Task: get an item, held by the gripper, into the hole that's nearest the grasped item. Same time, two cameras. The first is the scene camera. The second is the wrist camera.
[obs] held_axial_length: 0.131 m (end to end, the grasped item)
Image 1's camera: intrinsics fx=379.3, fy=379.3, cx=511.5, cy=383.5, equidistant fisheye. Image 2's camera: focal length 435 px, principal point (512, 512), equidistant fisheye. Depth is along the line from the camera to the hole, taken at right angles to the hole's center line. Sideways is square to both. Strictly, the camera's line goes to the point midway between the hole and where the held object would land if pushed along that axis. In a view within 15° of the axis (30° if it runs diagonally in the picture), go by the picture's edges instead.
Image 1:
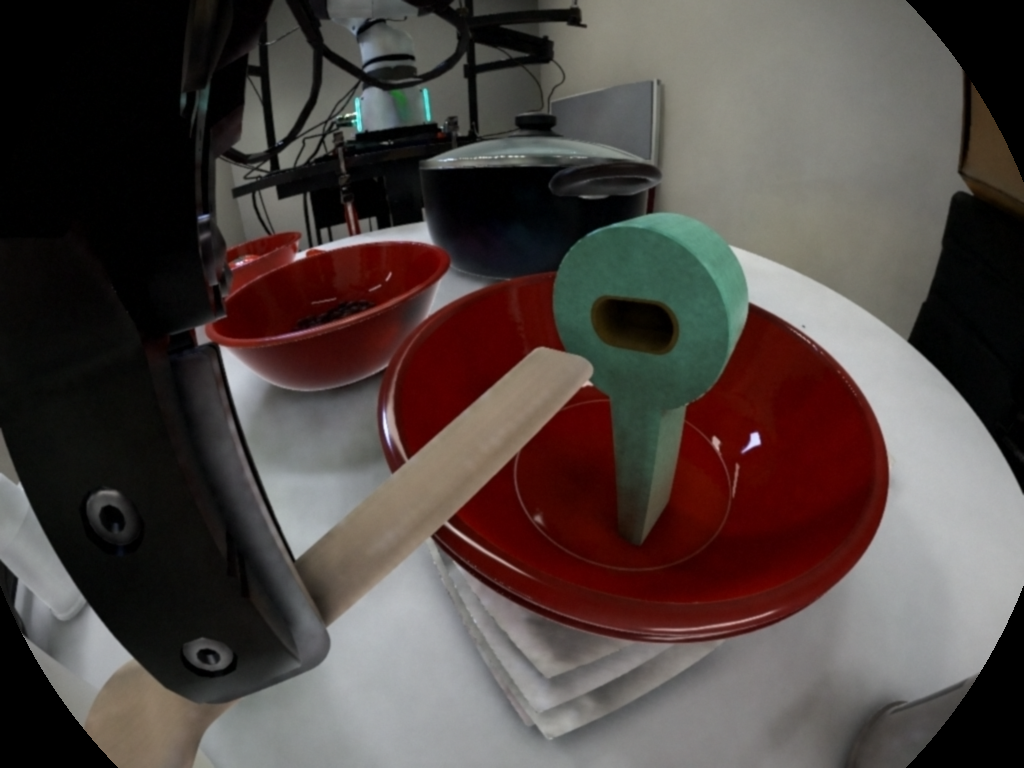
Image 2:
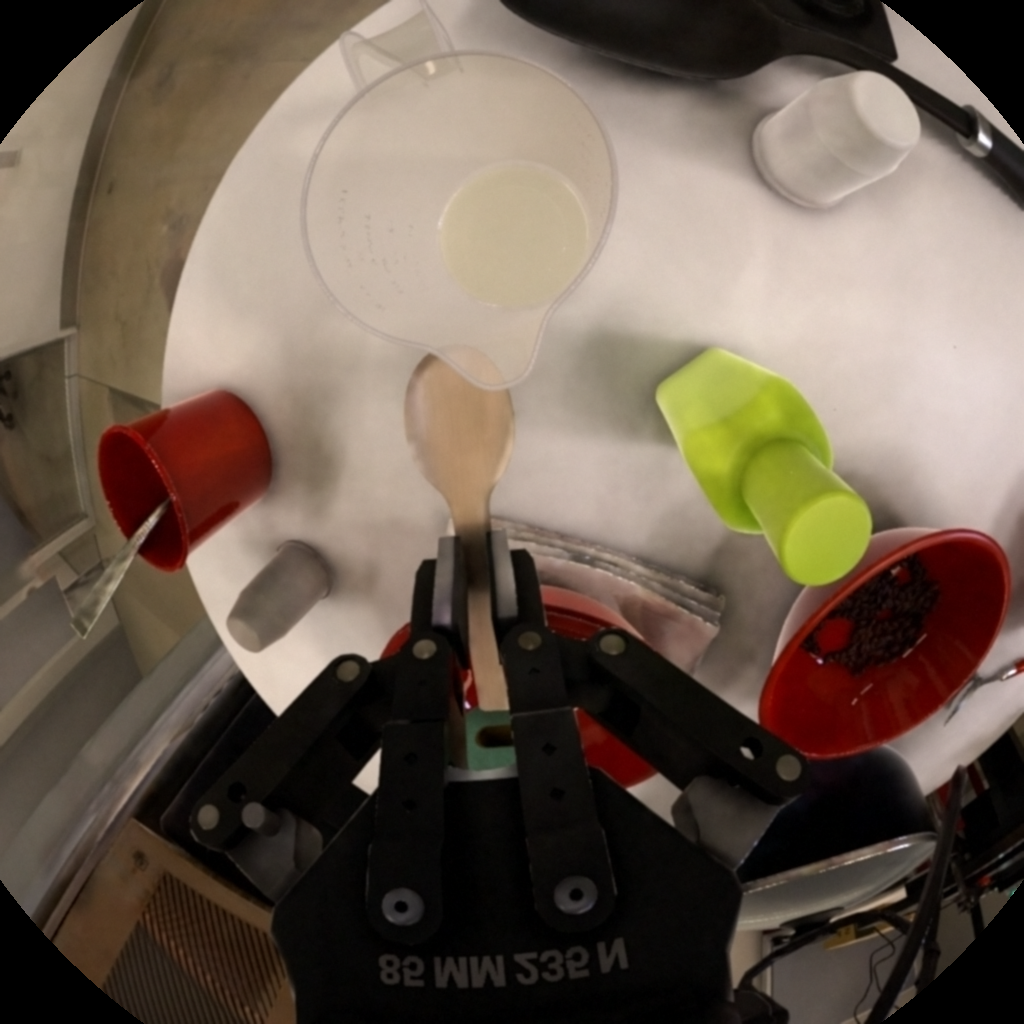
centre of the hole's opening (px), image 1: (632, 324)
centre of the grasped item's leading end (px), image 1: (565, 359)
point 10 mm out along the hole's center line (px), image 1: (611, 342)
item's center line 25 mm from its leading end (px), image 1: (461, 454)
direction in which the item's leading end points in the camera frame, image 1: [0.67, -0.58, 0.47]
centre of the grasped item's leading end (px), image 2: (496, 707)
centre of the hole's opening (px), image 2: (499, 736)
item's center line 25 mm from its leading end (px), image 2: (489, 657)
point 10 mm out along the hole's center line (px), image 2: (495, 723)
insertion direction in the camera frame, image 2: [0.16, 0.89, 0.43]
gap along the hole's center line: 22 mm
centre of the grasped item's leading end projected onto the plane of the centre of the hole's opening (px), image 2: (505, 738)
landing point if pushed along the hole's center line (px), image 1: (620, 317)

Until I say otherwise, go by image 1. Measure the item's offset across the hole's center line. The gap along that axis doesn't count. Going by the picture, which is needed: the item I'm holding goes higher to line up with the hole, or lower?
lower

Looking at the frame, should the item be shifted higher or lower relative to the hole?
Lower

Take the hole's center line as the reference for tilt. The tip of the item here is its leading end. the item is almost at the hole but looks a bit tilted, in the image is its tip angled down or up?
its tip is angled up.

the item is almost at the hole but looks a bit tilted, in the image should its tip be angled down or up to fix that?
its tip should be angled down.

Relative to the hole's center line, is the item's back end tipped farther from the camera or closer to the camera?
farther

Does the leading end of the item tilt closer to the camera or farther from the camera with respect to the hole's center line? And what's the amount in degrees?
9° closer

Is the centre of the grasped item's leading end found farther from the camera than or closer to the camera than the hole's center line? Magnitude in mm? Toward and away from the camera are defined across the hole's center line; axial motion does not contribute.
1 mm farther

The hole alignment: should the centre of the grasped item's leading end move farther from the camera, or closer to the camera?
closer

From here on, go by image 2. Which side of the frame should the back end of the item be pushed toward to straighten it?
Left

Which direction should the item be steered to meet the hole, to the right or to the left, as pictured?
It should be steered to the left.
